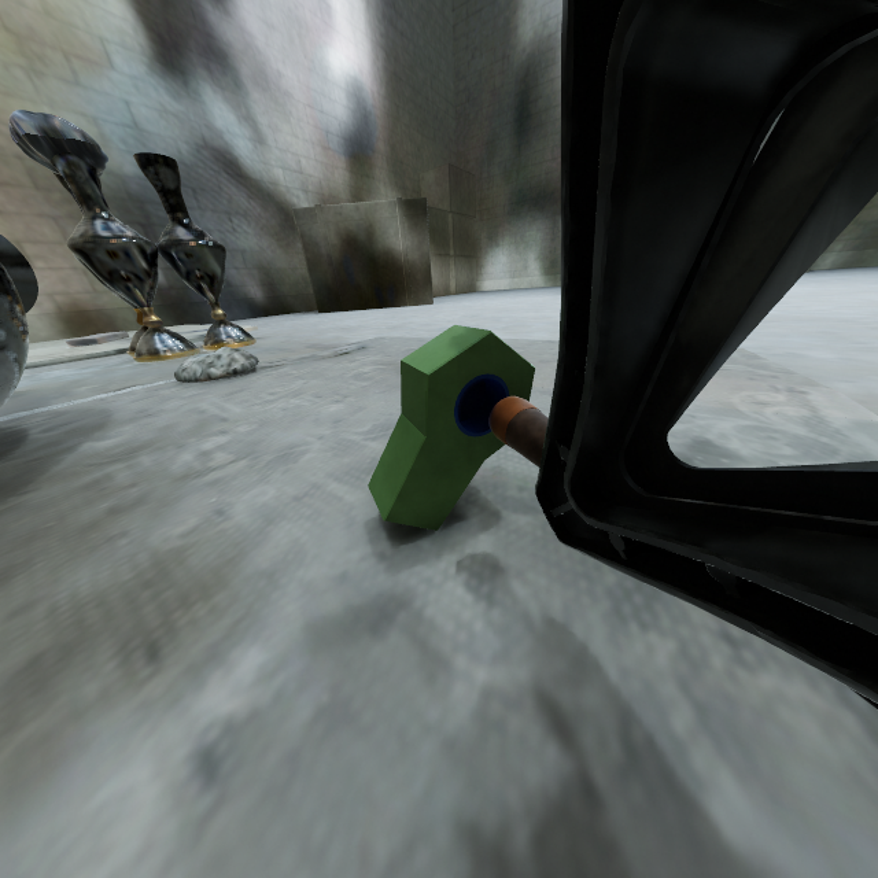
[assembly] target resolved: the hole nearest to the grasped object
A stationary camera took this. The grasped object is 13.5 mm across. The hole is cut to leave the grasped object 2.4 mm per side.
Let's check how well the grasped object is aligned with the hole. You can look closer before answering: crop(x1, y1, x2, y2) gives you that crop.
crop(430, 320, 600, 490)
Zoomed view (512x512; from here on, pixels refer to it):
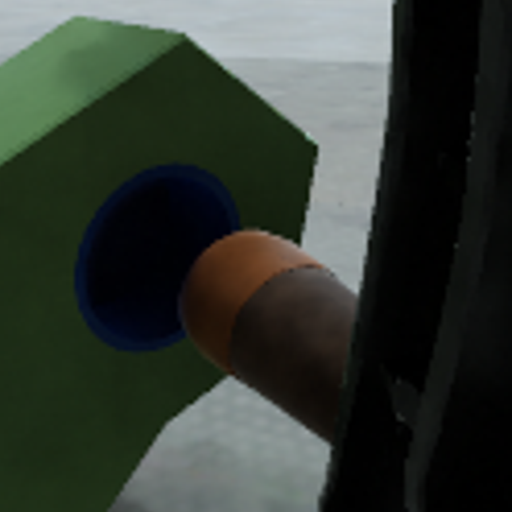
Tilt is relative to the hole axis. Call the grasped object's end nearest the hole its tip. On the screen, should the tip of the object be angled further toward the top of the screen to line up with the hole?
No
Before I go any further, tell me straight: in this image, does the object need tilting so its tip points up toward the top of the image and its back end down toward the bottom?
No
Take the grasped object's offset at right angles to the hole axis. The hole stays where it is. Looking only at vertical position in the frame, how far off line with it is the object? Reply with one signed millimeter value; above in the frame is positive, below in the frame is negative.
+1.1 mm
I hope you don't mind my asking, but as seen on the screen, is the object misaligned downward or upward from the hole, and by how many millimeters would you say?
Upward, 1.1 mm
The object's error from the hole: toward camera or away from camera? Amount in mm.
Away from camera, 2.3 mm.
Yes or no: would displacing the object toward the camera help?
Yes
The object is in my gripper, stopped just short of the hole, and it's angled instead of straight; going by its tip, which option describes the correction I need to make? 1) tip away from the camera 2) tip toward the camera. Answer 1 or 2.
2
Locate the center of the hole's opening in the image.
(161, 261)
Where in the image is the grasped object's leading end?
(226, 284)
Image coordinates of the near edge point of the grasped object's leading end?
(184, 261)
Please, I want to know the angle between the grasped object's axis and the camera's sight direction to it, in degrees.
41
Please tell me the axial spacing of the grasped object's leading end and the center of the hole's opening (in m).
0.0079
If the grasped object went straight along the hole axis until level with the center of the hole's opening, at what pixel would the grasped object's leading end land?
(180, 260)
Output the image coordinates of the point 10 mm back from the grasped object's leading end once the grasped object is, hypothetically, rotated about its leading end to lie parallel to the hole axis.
(295, 320)
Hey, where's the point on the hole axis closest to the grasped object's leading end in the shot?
(205, 286)
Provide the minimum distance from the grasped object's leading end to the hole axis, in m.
0.0025
